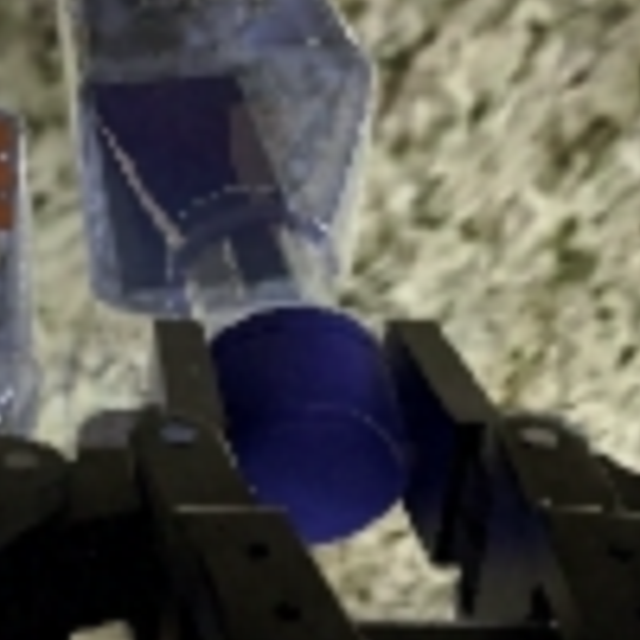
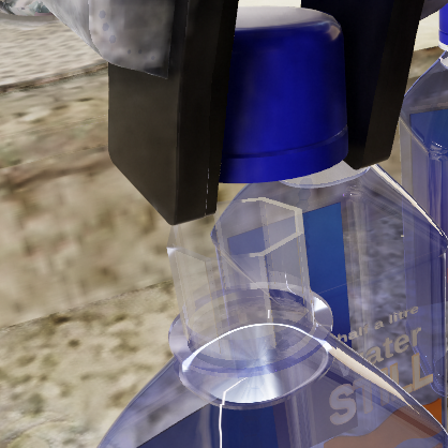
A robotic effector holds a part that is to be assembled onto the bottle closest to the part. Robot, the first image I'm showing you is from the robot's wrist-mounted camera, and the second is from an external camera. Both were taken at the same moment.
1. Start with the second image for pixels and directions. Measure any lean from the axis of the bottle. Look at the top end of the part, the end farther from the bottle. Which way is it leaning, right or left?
Right
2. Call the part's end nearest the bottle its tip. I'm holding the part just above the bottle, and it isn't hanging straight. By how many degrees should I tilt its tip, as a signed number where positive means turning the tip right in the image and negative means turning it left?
3°
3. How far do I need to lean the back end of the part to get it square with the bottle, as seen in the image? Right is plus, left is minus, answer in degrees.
-3°
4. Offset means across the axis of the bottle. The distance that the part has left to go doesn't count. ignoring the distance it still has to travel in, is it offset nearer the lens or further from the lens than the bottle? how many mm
nearer the lens, 4.4 mm
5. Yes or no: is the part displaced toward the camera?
Yes
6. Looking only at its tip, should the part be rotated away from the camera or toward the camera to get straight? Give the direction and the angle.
Away from the camera, 4°
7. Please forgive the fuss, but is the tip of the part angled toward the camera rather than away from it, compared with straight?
Yes
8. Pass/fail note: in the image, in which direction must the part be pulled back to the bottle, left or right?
Left
